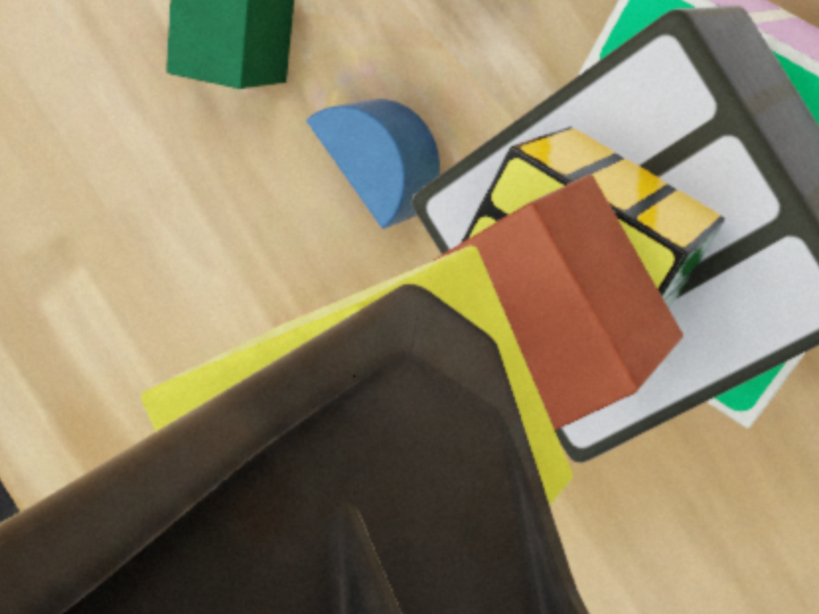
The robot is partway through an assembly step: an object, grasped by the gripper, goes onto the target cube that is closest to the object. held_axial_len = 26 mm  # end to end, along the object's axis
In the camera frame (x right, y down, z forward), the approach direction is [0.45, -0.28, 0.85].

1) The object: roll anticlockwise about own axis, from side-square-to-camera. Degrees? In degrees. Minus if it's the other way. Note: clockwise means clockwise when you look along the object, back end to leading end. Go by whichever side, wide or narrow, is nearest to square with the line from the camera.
-15

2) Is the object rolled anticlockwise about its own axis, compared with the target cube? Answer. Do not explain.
No

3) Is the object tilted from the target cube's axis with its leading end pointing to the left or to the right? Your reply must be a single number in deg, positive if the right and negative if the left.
0
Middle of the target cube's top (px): (496, 344)
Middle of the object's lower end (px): (421, 397)
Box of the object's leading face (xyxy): [279, 242, 576, 534]
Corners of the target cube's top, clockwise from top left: (365, 299), (529, 199), (640, 393), (466, 474)
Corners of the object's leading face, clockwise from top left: (279, 325), (477, 242), (576, 477), (372, 534)
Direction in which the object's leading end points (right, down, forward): [0.44, -0.28, 0.85]
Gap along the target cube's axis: 22.4 mm
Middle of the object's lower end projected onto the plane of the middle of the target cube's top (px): (497, 342)
